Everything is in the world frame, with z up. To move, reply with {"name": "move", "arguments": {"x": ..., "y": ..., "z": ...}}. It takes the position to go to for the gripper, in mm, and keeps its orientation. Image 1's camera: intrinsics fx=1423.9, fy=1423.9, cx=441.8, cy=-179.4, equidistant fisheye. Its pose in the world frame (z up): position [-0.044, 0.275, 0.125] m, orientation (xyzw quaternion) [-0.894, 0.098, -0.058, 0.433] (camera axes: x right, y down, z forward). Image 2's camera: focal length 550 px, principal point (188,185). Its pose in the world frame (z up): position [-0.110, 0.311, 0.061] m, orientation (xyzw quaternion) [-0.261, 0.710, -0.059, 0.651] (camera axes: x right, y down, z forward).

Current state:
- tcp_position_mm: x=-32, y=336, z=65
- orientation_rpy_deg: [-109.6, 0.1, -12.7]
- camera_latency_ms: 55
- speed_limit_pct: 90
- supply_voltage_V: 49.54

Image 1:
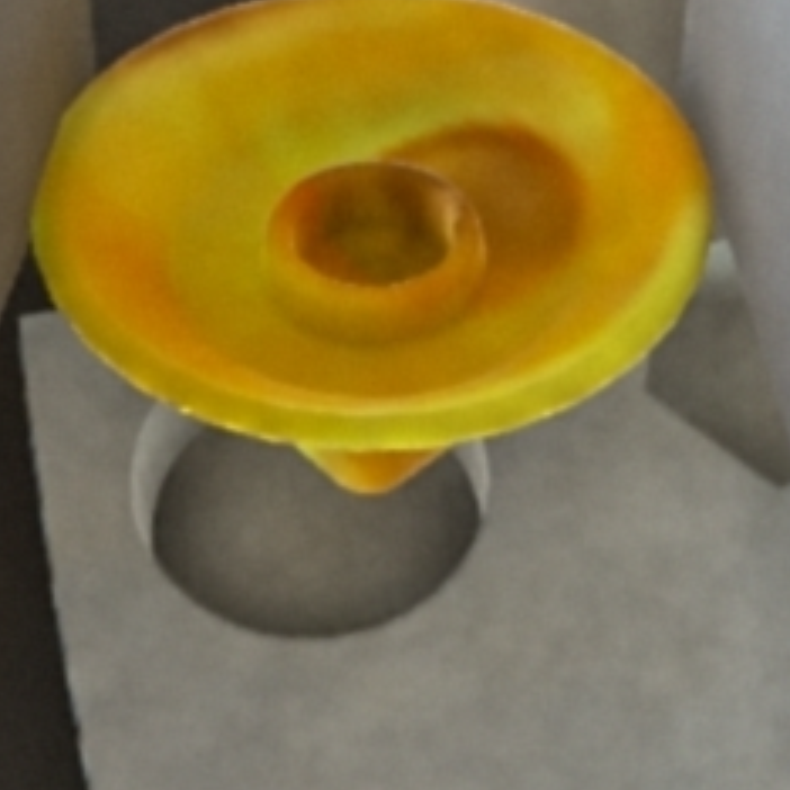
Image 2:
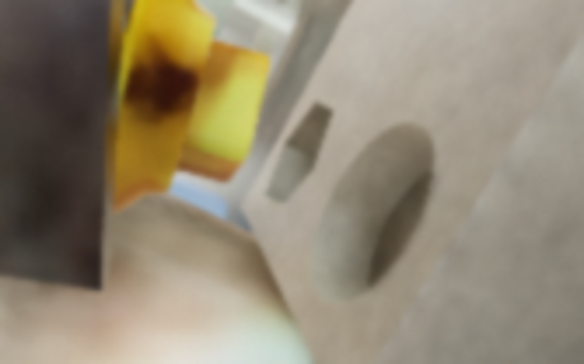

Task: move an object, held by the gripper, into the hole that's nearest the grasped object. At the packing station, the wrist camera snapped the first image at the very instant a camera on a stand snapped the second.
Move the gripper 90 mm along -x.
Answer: {"name": "move", "arguments": {"x": -122, "y": 336, "z": 65}}

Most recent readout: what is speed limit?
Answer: 90%
